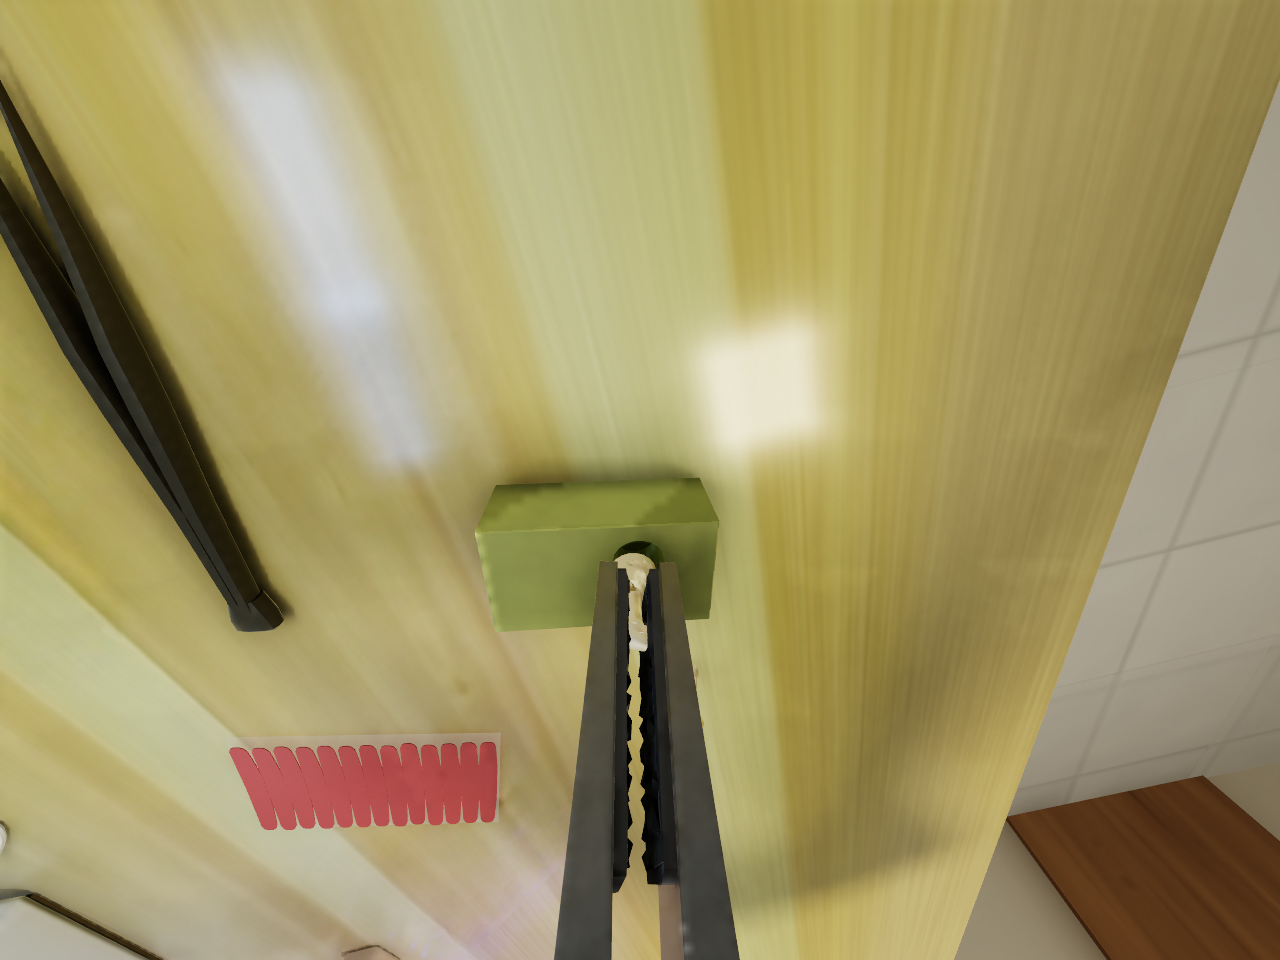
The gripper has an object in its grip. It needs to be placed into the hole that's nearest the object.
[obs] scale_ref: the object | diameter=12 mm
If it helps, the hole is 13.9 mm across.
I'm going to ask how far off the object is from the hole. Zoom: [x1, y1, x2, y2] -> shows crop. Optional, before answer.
[550, 510, 740, 700]
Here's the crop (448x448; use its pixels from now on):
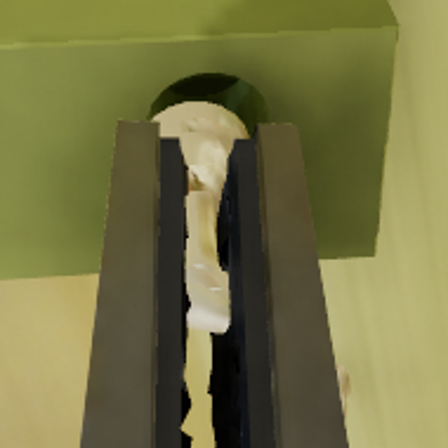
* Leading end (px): x=195, y=147
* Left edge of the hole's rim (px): x=146, y=131
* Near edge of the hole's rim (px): x=202, y=73
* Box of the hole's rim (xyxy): [146, 72, 269, 172]
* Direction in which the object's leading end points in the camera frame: [-0.05, -0.43, 0.90]
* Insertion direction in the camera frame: [-0.09, -0.46, 0.89]
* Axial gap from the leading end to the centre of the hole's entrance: 4.1 mm
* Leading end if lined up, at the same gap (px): x=211, y=147
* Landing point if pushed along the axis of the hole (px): x=192, y=123

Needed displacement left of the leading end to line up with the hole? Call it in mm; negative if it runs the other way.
-1.8

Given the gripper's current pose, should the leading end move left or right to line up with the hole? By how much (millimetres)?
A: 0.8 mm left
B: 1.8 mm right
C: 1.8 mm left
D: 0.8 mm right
B

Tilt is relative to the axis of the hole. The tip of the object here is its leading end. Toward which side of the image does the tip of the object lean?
Right

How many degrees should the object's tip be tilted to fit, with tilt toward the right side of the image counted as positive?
-2°

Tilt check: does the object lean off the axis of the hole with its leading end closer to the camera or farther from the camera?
Farther

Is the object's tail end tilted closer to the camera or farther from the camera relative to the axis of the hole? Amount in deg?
Closer, 2 deg

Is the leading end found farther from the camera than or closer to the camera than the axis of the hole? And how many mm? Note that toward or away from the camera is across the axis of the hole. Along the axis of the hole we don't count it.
Closer, 0.4 mm
